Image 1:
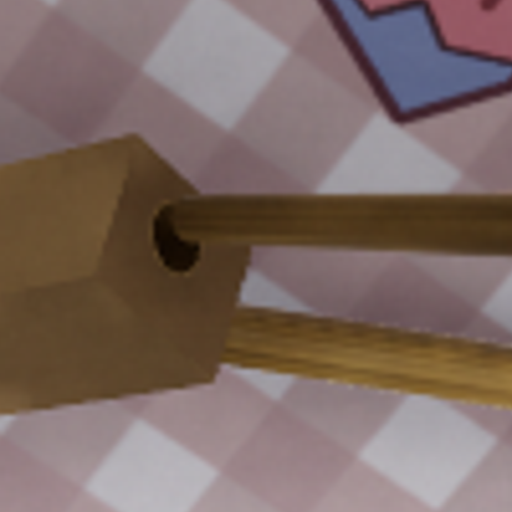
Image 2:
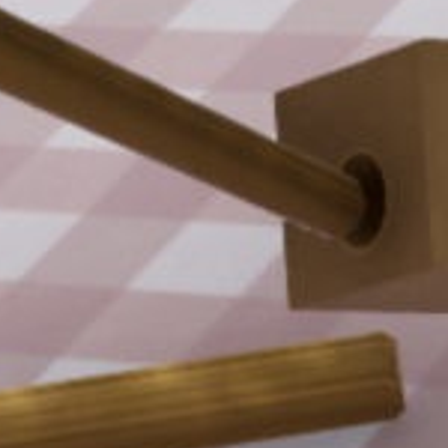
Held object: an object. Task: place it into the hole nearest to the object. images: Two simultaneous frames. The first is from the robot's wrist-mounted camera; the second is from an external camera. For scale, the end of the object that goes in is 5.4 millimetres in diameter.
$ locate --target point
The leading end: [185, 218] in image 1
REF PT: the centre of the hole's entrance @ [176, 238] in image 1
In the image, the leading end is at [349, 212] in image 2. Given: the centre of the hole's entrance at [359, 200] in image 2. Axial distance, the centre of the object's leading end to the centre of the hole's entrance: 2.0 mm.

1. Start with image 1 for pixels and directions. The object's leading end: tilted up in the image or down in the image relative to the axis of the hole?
Up
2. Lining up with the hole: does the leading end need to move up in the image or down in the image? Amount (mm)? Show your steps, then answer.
Leading end at [185, 218], hole at [176, 238]
Gap along the axis ≈ 2.0 mm
Pushed straight in, it lands at [171, 221]
Its miss has a component of 17.4 px up in the image
Scale that way ≈ 9.47 px/mm
Offset = 17.4 / 9.47 = 1.8 mm
Answer: Down, 1.8 mm
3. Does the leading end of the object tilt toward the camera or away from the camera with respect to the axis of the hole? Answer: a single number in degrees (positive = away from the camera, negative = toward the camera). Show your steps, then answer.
If it were straight, the object would be seen about 51° from end-on
It's seen about 34° from end-on
Its tail end leans 51 - 34 = 17° toward the camera, so its leading end points away from the camera
Answer: +17
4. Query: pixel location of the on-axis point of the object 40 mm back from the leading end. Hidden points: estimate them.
[426, 223]
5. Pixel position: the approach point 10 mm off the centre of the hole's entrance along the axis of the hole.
[249, 223]
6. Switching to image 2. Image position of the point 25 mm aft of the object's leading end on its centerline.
[105, 99]
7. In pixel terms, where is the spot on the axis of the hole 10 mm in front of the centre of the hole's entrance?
[251, 196]
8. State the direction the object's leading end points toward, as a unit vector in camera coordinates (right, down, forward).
[0.78, 0.36, 0.52]
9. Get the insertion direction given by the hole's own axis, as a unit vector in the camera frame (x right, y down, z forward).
[0.88, 0.04, 0.48]
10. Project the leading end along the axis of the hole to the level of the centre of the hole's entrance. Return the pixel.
[370, 213]
